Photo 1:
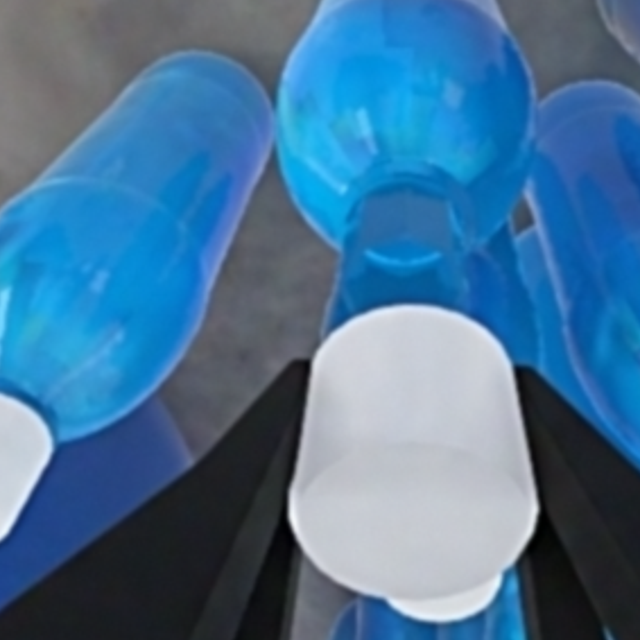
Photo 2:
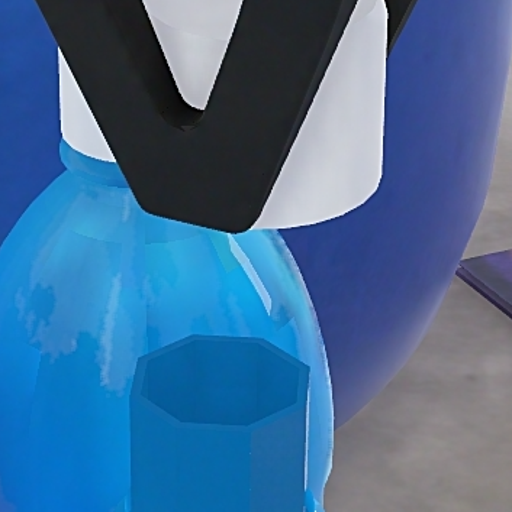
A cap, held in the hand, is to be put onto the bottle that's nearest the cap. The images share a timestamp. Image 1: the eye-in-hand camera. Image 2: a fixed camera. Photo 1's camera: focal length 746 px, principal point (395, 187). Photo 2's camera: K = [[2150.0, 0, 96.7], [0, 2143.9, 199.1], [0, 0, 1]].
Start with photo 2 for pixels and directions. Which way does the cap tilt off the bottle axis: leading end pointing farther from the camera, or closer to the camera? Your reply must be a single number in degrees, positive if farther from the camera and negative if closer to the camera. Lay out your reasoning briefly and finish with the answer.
If it were straight, the cap would be seen about 63° from end-on
It's seen about 62° from end-on
Its back end leans 63 - 62 = 1° closer to the camera, so its leading end points farther from the camera
So: +1

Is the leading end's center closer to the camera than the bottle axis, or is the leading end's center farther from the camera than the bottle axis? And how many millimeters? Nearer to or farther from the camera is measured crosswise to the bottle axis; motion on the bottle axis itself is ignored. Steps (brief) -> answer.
Photo 2: leading end at (258, 170), bottle at (220, 381)
Photo 1: leading end at (411, 388), bottle at (402, 288)
Let g be the gap along the axis, d the offset away from photo 2's camera, and s the offset to the right in photo 2
s ≈ 4.6 mm
In photo 2 it looks 26.7 mm out along the axis: 0.84 g + 0.54 d - 0.01 s = 26.7
In photo 1 it looks 1.6 mm across the axis (right is positive): -0.92 d - 0.4 s = 1.6
Solving: g = 34.2 mm, d = -3.7 mm
So: closer, 3.7 mm
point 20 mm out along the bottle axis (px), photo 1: (400, 356)
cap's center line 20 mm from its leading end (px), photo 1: (412, 499)
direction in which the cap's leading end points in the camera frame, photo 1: [0.01, -0.46, 0.89]
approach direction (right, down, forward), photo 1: [0.02, -0.46, 0.89]
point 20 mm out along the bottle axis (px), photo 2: (221, 252)
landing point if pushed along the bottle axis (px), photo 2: (254, 397)
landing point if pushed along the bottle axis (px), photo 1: (411, 264)

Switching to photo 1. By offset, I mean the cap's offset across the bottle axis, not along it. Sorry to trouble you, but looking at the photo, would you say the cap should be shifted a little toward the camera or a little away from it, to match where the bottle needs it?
away
